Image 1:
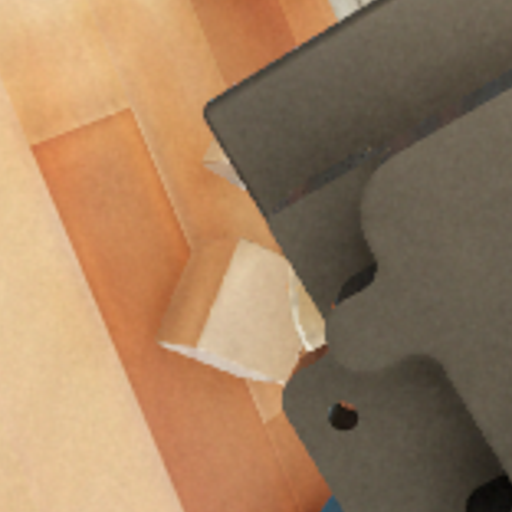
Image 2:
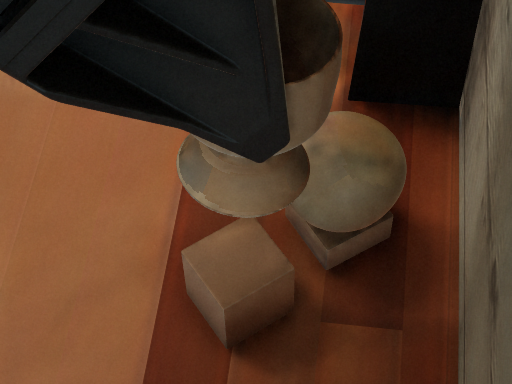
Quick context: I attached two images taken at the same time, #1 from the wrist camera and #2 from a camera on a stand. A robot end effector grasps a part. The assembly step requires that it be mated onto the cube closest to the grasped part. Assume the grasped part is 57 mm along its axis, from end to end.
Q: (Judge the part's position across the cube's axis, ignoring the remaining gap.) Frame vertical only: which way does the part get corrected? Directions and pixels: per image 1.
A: Toward the bottom
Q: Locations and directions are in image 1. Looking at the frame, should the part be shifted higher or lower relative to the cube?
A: Lower
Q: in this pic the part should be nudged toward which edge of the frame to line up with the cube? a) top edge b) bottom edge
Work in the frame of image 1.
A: b
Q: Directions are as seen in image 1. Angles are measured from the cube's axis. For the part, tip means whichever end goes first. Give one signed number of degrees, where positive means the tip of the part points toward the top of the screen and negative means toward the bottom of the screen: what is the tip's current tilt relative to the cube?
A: -8
